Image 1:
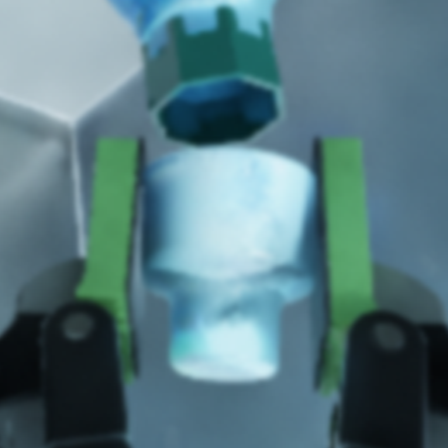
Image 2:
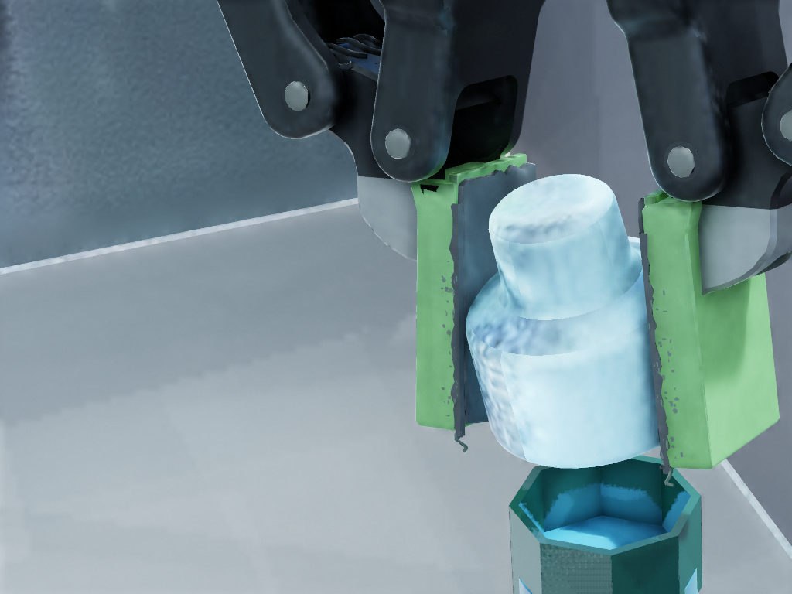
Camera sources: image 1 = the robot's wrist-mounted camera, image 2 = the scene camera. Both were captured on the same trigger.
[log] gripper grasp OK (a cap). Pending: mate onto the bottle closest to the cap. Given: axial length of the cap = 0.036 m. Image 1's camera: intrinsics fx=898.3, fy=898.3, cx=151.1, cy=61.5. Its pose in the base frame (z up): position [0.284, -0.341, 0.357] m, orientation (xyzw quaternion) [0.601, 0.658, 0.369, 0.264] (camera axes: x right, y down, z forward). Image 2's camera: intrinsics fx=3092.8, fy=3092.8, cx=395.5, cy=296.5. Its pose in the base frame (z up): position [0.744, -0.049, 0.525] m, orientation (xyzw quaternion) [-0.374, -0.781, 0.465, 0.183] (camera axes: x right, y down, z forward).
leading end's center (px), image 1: (228,180)
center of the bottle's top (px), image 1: (218,114)
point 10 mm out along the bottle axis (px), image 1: (225,156)
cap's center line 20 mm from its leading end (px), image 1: (225,282)
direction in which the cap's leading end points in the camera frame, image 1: [0.06, -0.87, 0.50]
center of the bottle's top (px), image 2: (604,500)
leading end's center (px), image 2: (603,404)
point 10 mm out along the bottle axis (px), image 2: (602,445)
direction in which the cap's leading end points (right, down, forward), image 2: [0.25, 0.83, 0.49]
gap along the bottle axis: 16 mm
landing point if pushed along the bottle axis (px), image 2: (606,494)
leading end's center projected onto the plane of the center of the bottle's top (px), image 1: (216,110)

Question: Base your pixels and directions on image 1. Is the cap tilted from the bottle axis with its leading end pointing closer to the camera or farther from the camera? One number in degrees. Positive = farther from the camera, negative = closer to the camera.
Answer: -5.1

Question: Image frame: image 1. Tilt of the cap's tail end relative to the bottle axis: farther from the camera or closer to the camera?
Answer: farther

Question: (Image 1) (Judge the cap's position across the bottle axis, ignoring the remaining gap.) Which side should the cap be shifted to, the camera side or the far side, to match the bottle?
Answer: The far side, 2 mm.

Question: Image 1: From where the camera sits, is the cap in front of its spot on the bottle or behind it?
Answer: in front

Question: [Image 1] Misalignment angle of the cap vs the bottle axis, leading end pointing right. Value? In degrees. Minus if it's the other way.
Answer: 10.0

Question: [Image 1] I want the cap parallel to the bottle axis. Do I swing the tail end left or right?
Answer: right

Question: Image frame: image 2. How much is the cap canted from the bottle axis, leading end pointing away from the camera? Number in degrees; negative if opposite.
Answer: 0.9

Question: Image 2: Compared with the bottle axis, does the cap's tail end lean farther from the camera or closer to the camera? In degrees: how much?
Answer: 0.9 degrees closer
